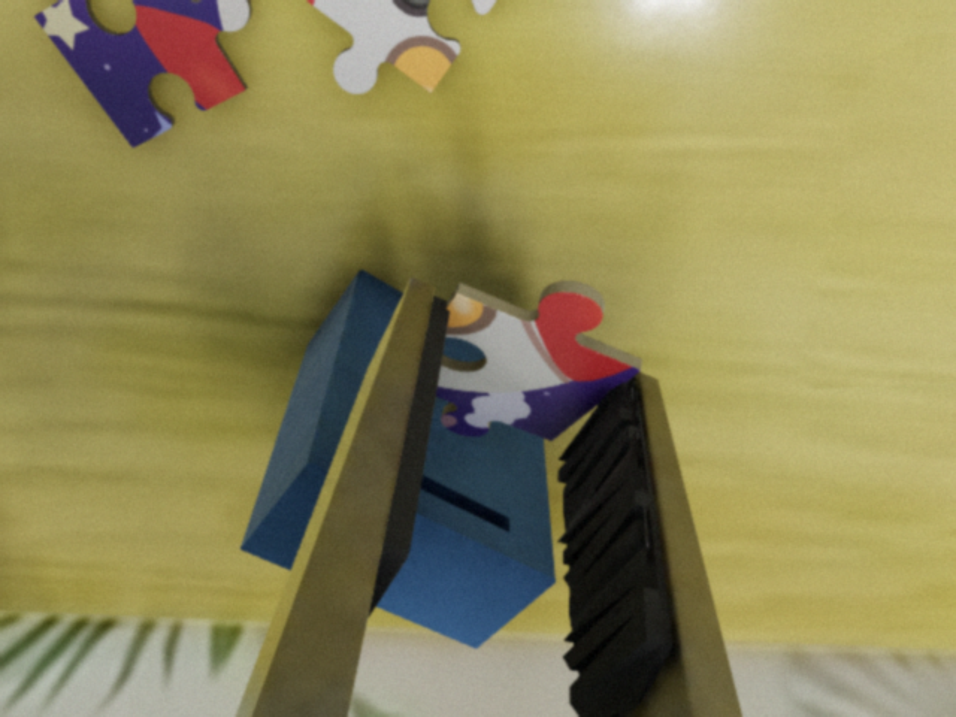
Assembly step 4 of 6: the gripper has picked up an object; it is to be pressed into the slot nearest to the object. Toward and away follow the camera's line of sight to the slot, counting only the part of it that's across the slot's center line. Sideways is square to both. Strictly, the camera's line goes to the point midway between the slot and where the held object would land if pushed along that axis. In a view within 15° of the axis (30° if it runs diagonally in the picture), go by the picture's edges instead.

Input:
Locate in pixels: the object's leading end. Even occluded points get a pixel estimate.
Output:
(457, 428)

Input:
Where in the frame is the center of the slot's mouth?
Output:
(444, 493)

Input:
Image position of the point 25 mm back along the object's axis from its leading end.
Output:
(509, 372)

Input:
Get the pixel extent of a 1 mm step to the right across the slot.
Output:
5.1

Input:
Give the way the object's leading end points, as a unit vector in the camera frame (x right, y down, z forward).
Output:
[-0.36, 0.44, 0.82]

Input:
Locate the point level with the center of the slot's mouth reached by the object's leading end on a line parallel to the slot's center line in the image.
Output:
(421, 468)

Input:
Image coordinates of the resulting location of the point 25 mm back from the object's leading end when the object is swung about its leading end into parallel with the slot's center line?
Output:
(538, 340)

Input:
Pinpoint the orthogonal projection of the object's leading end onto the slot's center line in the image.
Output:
(481, 454)

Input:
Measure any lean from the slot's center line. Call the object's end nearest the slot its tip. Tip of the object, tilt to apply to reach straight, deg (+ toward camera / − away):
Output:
26°

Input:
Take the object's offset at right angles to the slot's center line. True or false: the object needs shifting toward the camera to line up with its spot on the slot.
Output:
True

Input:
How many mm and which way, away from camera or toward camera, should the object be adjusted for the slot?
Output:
0.7 mm toward the camera.
